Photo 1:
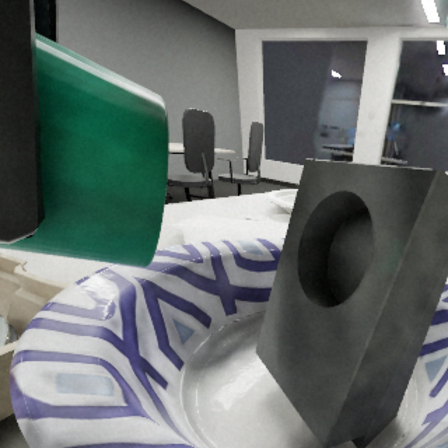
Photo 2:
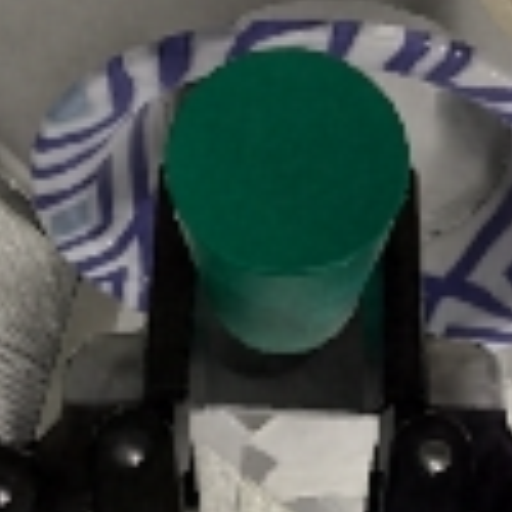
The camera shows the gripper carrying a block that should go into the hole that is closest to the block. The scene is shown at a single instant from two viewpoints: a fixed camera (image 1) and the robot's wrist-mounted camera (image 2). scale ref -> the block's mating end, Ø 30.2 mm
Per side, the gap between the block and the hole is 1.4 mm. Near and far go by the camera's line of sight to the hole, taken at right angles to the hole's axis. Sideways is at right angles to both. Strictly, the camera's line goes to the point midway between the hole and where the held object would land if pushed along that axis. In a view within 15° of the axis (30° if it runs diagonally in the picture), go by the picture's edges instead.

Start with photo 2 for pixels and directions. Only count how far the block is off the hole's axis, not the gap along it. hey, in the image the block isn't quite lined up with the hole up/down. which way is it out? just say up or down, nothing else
down
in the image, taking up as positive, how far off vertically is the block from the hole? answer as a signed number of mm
-2.4 mm
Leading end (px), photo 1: [152, 189]
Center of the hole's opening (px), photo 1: [329, 250]
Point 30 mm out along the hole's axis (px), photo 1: [221, 222]
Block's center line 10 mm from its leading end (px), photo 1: [80, 167]
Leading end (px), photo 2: [283, 278]
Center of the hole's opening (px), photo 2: [262, 312]
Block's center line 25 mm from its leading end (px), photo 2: [285, 239]
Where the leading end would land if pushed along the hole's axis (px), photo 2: [277, 321]
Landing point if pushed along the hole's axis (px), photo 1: [324, 240]
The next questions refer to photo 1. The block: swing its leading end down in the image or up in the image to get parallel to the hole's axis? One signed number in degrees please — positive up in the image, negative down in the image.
0
